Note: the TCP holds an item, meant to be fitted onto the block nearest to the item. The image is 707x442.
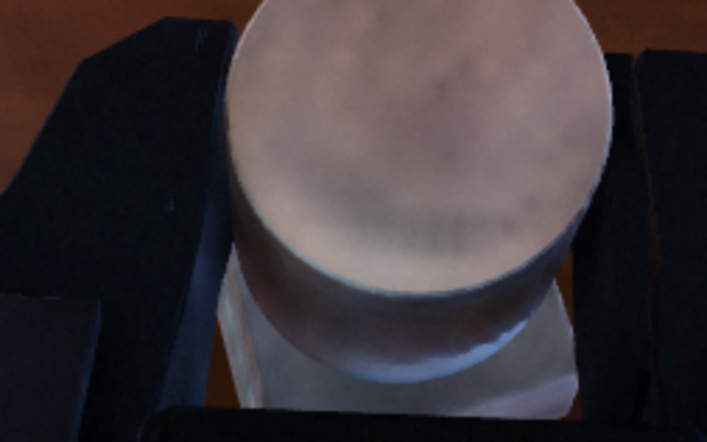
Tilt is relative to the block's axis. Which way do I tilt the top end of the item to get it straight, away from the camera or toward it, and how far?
Away from the camera, 5 degrees

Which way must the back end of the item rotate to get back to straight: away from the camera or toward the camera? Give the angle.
Away from the camera, 5°

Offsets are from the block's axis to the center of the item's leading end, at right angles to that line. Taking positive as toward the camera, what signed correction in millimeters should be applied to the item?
-2 mm

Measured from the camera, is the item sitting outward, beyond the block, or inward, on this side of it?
Inward
